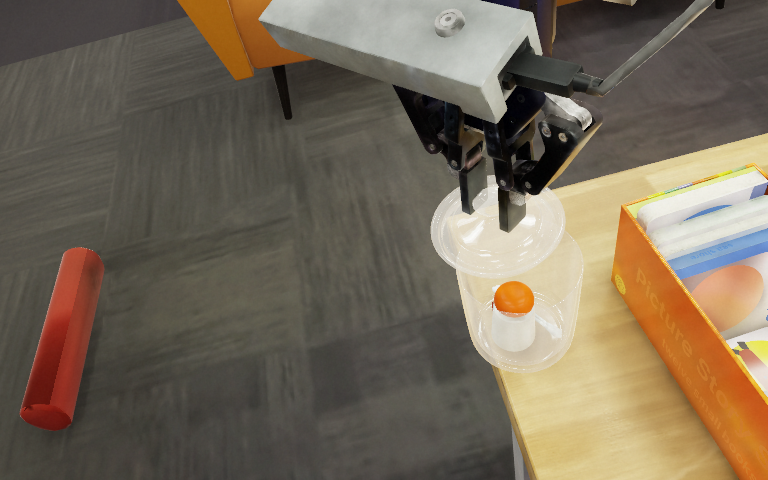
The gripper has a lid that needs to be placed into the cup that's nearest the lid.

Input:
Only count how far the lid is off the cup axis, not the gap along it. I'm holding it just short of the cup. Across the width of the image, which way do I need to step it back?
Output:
To the right.

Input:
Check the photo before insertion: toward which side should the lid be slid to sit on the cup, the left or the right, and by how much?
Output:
The right, 13 mm

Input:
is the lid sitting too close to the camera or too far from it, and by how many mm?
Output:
too far from the camera, 16 mm

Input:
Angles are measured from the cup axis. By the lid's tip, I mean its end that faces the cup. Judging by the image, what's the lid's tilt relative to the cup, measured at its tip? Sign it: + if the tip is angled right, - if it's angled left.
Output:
4°

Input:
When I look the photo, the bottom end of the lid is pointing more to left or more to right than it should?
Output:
right

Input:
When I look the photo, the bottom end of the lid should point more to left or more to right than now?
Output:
left
